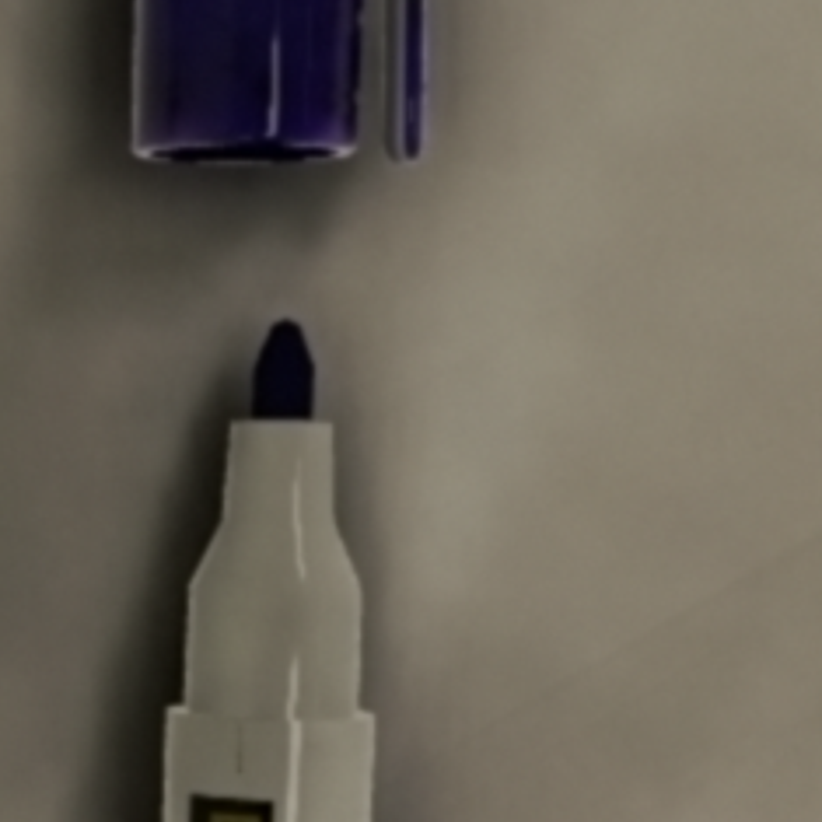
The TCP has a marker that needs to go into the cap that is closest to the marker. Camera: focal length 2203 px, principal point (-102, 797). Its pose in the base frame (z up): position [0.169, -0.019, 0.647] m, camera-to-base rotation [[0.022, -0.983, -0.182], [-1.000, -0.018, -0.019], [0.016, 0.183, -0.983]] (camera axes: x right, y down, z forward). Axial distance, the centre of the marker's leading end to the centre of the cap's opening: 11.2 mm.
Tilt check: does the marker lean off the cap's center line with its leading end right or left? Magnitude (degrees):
0.1° right
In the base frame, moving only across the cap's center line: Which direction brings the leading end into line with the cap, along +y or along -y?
+y
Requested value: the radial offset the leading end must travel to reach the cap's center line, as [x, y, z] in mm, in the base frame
[-0.1, 3.9, 2.5]
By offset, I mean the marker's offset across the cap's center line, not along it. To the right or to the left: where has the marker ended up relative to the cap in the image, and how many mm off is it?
To the right, 3.4 mm
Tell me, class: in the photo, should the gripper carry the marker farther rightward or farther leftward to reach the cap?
It should carry it farther leftward.
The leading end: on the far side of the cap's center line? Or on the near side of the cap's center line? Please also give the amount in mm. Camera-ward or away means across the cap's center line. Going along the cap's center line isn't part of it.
Can't tell exactly from this view: probably between 2.0 mm to the near side and 9.0 mm to the far side. A closer look or another angle would help.
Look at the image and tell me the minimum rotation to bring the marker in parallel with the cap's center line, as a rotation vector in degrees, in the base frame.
[0, -4, 1]
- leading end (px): (286, 317)
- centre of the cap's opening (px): (243, 152)
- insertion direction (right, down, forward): [0.01, -0.98, -0.18]
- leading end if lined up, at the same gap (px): (237, 316)
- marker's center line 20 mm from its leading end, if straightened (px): (275, 595)
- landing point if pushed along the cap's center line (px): (292, 156)
